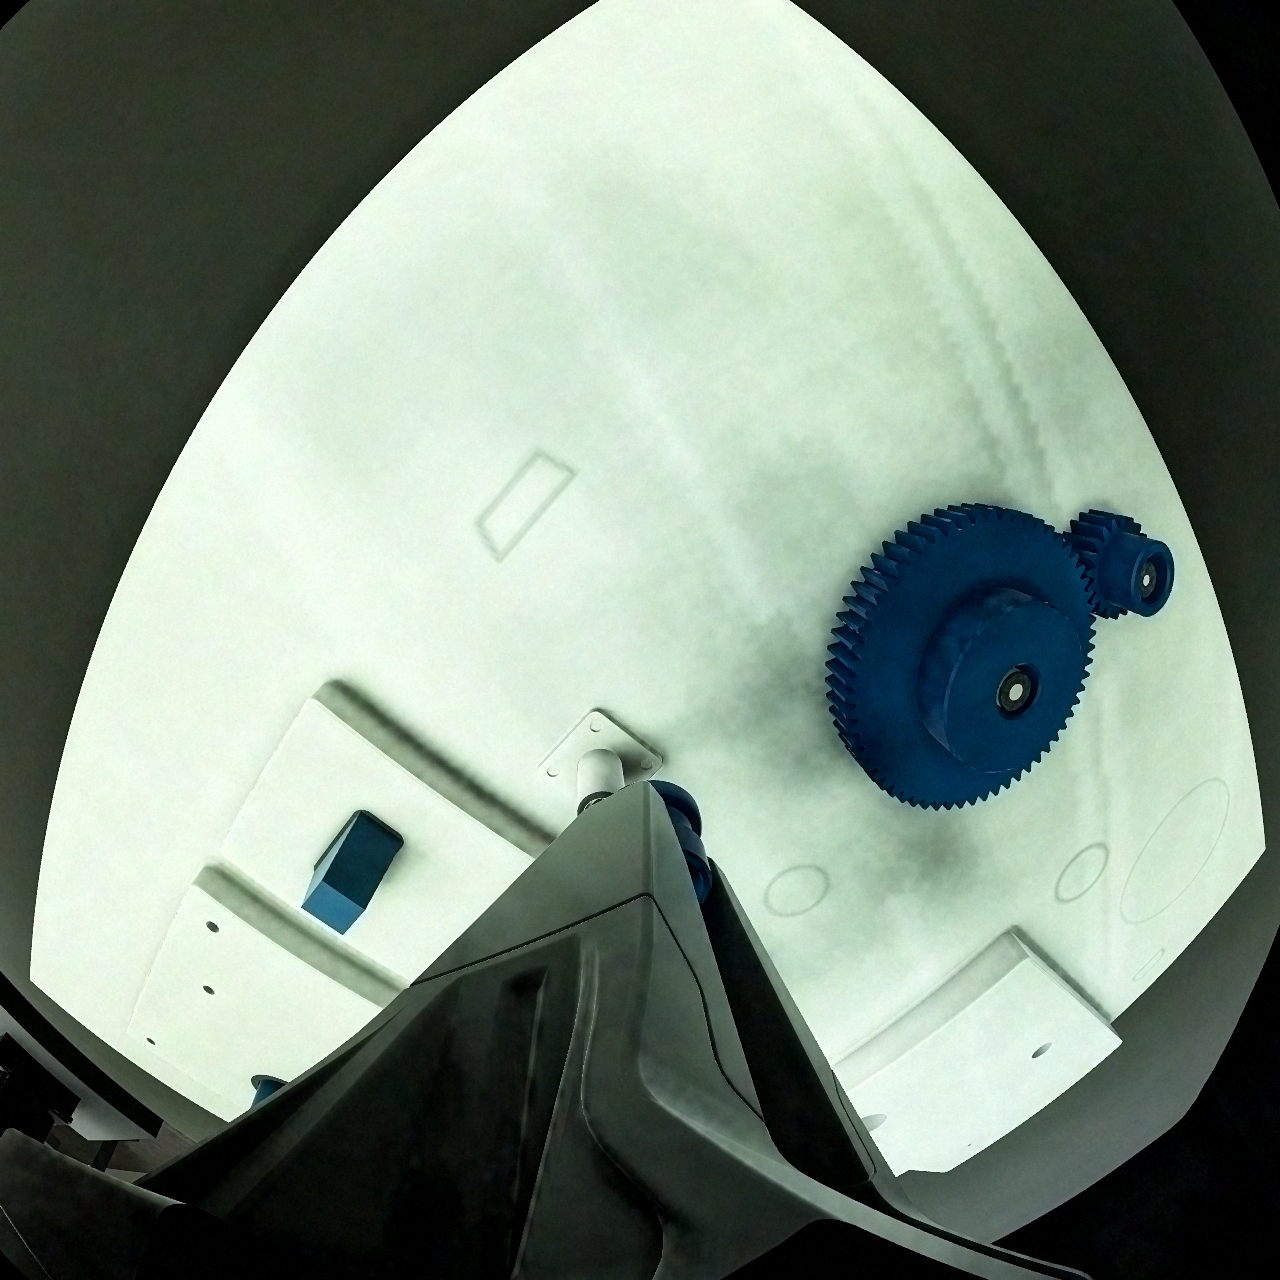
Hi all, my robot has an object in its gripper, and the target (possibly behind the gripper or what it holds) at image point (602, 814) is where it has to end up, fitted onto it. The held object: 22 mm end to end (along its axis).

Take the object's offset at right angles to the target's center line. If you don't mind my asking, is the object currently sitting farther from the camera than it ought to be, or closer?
closer
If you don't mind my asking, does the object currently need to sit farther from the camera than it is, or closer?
farther
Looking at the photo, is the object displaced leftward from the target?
No
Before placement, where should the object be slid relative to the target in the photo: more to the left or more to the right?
It should be slid more to the left.
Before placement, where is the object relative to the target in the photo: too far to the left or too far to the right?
It's too far to the right.
